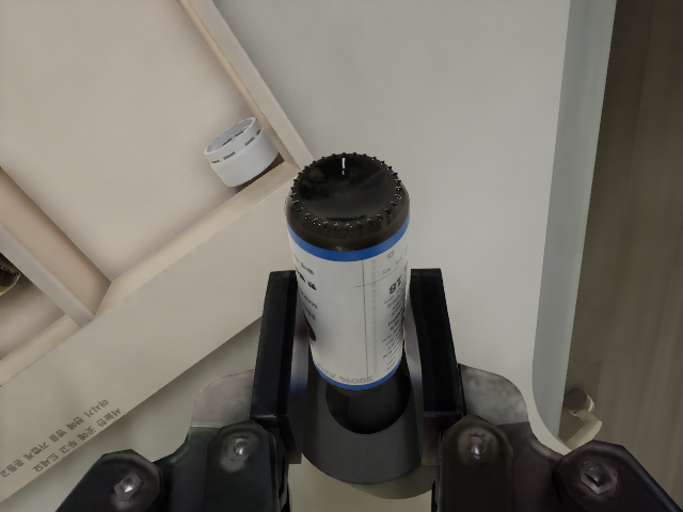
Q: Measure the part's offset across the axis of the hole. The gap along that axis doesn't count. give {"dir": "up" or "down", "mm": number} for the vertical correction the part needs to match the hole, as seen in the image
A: {"dir": "down", "mm": 4.1}
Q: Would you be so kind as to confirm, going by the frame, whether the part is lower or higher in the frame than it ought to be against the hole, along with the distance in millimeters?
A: Higher, 4.1 mm
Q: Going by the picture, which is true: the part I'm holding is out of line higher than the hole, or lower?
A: higher
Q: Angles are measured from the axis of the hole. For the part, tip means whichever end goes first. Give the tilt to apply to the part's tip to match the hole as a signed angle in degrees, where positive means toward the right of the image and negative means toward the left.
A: +14°
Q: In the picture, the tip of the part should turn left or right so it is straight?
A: right
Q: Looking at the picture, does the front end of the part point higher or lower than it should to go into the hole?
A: lower
